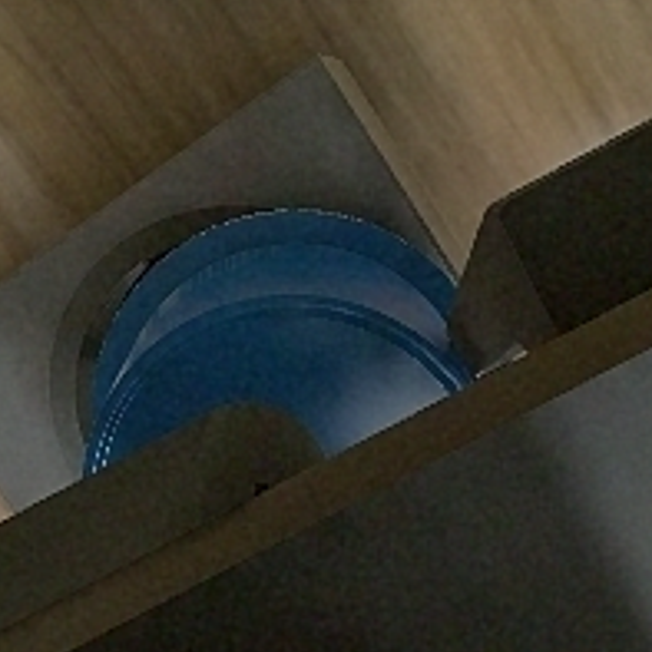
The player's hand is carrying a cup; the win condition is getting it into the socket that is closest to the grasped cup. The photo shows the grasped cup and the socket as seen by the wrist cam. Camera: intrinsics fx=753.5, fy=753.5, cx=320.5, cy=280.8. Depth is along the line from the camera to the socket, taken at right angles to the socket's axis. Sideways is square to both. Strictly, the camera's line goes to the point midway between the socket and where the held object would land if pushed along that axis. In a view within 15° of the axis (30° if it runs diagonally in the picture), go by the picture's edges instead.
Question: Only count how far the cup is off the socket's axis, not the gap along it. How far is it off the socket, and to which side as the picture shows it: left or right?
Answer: 8.7 mm to the right
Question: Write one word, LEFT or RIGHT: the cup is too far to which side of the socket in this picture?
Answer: RIGHT
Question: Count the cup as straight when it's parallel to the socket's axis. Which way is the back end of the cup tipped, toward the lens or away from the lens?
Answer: Toward the lens
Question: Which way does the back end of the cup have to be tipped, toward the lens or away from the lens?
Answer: Away from the lens
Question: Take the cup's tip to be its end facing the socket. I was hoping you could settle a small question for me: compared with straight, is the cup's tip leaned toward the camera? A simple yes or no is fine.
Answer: No
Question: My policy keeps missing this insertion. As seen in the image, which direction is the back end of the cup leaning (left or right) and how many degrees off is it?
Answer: Right, 6 degrees
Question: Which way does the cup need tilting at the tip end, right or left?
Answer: Right
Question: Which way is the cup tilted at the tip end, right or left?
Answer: Left
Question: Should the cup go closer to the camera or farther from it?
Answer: Farther
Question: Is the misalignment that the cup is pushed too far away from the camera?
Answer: No
